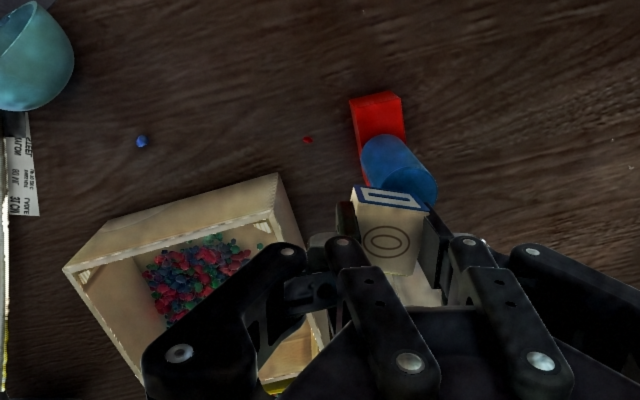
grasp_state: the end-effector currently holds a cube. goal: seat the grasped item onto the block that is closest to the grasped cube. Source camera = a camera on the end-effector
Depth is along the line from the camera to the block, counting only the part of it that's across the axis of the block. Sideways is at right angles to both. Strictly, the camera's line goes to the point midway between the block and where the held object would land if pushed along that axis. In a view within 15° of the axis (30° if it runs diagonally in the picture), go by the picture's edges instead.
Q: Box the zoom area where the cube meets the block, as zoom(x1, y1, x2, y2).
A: zoom(230, 100, 460, 330)
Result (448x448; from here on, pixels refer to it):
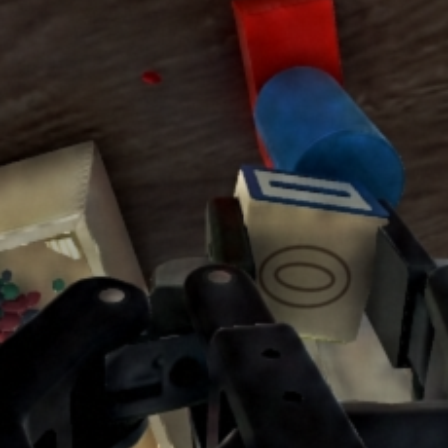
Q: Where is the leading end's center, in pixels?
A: (286, 230)
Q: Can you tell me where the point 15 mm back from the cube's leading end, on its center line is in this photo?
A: (296, 253)
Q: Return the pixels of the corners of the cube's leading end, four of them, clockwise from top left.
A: (240, 161), (359, 180), (329, 295), (216, 277)
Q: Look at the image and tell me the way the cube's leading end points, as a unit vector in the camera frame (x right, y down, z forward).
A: [-0.02, -0.30, 0.95]
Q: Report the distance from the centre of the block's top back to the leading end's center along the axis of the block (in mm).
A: 4.4 mm
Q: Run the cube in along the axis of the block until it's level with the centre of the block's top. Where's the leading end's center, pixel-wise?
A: (283, 222)
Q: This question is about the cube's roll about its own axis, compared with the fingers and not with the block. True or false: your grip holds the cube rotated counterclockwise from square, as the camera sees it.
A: False
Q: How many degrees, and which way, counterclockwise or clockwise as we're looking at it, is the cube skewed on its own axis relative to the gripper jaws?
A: 9 degrees clockwise
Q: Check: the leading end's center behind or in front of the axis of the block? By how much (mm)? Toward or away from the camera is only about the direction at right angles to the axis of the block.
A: behind, 1.0 mm
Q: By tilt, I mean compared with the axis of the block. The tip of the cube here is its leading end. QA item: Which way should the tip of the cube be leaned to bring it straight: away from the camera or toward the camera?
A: The tip should be leaned 7° toward the camera.
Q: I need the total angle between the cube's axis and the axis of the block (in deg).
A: 8 deg
